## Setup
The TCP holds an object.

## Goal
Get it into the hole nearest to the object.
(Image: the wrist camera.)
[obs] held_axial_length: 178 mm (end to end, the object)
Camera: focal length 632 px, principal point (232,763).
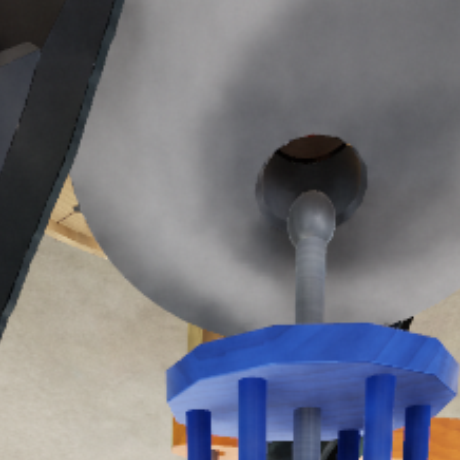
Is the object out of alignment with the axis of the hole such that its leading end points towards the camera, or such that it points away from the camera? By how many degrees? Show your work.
Leading end at (311,193)
30 mm back along its center line: (307,397)
If it were straight, that would be at (310,376)
The difference has a component of 27.3 px away from the camera
At about 3.45 px/mm, that's 27.3 / 3.45 = 7.9 mm
Its rear end leans asin(7.9 / 30) = 15° that way, so its leading end points towards the camera
Answer: towards, 15°
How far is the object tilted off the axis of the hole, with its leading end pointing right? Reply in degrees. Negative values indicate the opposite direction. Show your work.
Leading end at (311,193)
30 mm back along its center line: (307,397)
If it were straight, that would be at (310,376)
The difference has a component of 2.7 px left
At about 5.9 px/mm, that's 2.7 / 5.9 = 0.5 mm
Its rear end leans asin(0.5 / 30) = 1° that way, so its leading end points right
Answer: 1
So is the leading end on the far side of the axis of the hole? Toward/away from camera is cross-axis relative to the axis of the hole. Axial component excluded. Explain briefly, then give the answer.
Leading end at (311,193), hole at (311,189)
Gap along the axis ≈ 2.5 mm
Pushed straight in, it lands at (312,178)
Its miss has a component of 10.6 px towards the camera
Scale that way ≈ 5.48 px/mm
Offset = 10.6 / 5.48 = 1.9 mm
Answer: no
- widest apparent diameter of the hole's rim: 106 px
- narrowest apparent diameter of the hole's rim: 90 px
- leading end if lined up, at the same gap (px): (310,204)
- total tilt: 15°
